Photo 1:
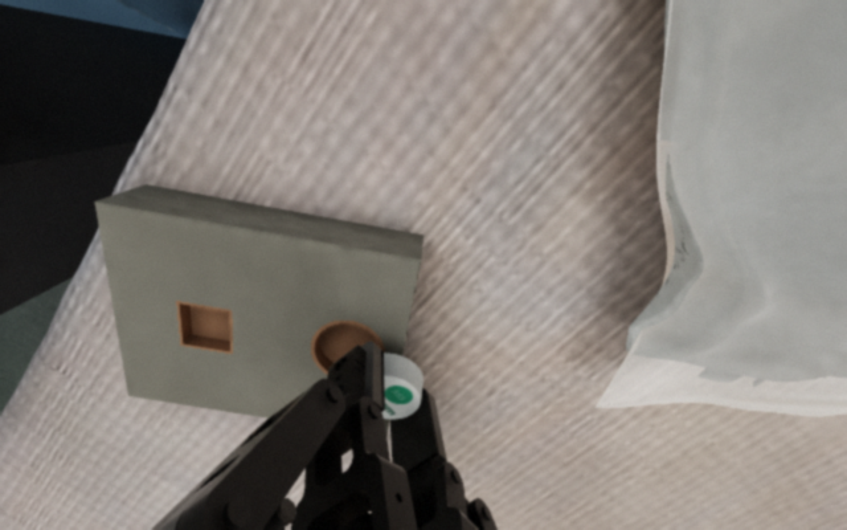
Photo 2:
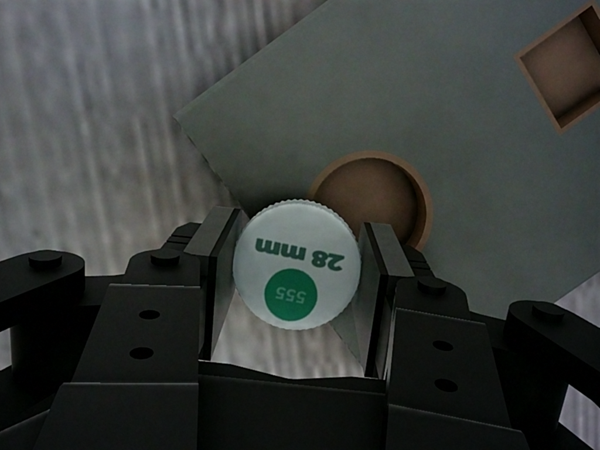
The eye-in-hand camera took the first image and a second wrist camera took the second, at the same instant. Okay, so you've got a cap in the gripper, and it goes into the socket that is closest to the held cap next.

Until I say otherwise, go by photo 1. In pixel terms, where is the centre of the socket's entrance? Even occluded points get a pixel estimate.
(348, 352)
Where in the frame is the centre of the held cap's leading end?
(390, 375)
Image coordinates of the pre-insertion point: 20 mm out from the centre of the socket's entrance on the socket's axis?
(338, 381)
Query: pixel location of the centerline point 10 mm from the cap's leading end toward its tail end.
(386, 393)
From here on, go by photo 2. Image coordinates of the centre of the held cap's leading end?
(297, 259)
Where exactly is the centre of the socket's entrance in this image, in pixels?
(368, 217)
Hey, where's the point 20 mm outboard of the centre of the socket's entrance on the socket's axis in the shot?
(386, 233)
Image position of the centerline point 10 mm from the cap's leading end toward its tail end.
(297, 263)
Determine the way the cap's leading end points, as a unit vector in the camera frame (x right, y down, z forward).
[-0.01, -0.04, 1.00]
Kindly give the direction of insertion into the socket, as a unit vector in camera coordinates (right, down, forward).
[-0.09, -0.20, 0.97]
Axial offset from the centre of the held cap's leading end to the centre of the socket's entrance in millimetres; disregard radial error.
7 mm
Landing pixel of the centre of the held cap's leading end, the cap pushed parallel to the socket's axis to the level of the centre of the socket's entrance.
(294, 252)
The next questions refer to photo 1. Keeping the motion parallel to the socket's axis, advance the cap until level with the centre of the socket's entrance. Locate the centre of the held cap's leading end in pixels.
(391, 366)
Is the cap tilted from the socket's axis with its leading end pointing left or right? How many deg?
right, 1°
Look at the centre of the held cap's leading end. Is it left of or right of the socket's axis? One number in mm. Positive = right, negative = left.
22
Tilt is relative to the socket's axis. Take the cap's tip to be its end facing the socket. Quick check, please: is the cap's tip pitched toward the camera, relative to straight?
Yes
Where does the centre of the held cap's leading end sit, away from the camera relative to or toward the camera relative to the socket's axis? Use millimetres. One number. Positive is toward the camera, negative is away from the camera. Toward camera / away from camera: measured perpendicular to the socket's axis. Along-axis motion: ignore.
-2
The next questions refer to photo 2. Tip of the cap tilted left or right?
Right
